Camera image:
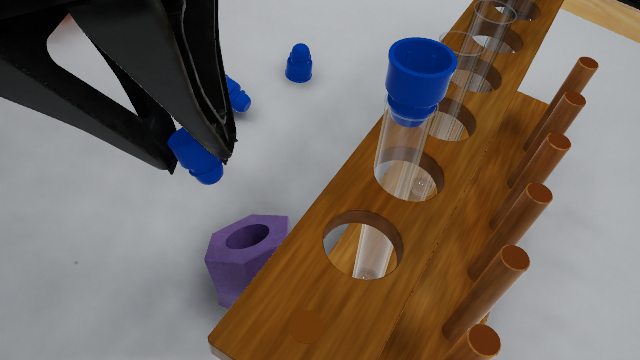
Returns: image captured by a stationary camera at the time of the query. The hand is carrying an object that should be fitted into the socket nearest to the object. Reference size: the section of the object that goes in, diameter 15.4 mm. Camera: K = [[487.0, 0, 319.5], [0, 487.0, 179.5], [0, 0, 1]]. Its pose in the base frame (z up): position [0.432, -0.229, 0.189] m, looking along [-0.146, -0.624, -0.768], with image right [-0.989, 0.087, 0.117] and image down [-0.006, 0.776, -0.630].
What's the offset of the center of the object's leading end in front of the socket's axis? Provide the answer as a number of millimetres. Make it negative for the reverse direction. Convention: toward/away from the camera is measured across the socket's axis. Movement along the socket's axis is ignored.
+0.6

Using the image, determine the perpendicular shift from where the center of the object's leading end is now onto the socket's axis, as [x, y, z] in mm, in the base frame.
[-4.5, -2.0, 0.5]
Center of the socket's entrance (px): [247, 236]

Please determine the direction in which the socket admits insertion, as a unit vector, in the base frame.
[-0.30, 0.46, -0.84]
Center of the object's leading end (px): [213, 179]
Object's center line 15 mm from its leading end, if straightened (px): [199, 141]

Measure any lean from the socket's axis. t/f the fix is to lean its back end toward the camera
false
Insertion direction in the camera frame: [0.24, 0.88, 0.40]

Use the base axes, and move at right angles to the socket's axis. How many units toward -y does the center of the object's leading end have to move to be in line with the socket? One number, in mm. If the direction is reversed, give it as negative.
+2.0

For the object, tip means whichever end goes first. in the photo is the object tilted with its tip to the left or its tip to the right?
right

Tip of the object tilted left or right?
Right
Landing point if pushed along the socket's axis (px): [235, 241]

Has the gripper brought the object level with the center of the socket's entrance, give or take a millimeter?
No
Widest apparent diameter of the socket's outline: 46 px
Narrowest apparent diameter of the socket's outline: 21 px
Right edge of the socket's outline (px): [268, 228]
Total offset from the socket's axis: 4.9 mm
